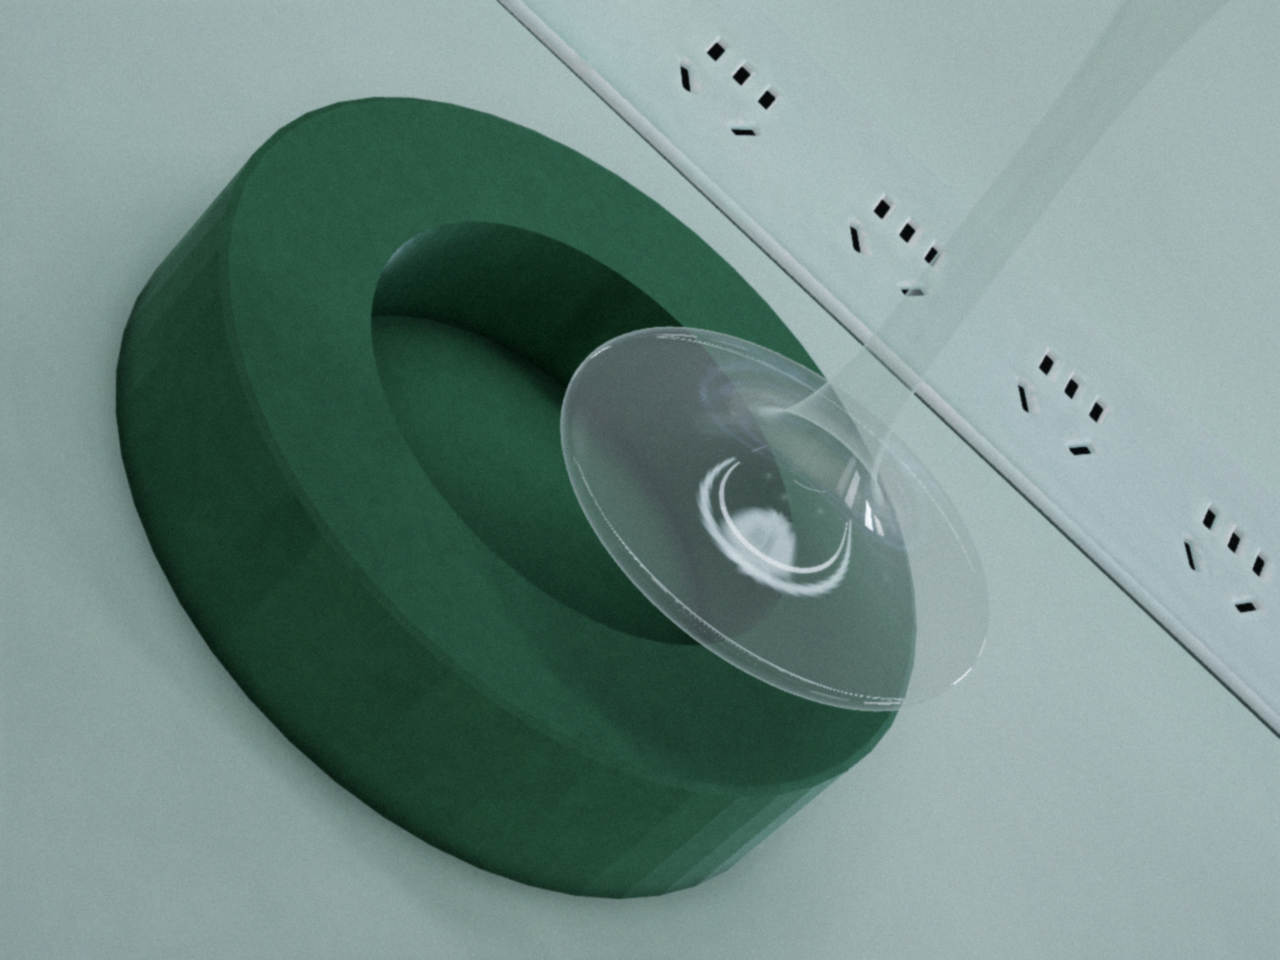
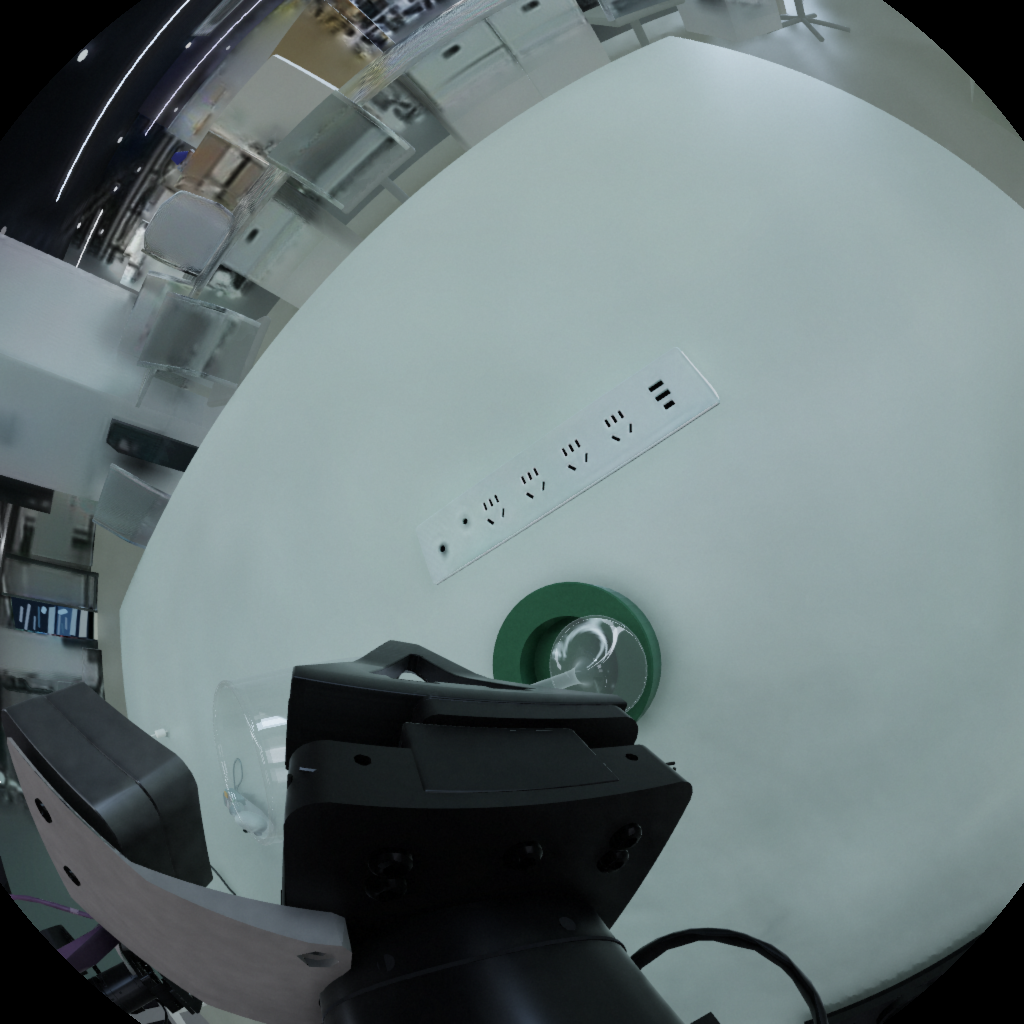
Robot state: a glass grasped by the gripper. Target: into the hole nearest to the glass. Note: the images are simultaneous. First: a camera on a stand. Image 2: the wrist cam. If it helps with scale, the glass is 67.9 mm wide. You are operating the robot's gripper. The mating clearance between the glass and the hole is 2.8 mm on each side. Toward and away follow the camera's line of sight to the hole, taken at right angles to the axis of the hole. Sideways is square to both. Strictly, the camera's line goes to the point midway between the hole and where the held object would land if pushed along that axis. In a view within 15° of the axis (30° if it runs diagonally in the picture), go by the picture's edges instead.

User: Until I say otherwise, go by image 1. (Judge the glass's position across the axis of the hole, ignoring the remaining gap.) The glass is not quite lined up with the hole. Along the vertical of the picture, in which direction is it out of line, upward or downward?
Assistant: Downward
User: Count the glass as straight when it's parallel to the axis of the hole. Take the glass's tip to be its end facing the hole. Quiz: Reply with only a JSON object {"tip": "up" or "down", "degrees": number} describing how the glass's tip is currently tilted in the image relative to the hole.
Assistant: {"tip": "down", "degrees": 8}
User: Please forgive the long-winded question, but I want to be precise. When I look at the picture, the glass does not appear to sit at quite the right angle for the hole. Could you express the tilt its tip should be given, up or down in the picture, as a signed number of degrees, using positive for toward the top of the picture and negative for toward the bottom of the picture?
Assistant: +8°
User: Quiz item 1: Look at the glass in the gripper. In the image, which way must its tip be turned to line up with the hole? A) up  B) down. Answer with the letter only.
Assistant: A
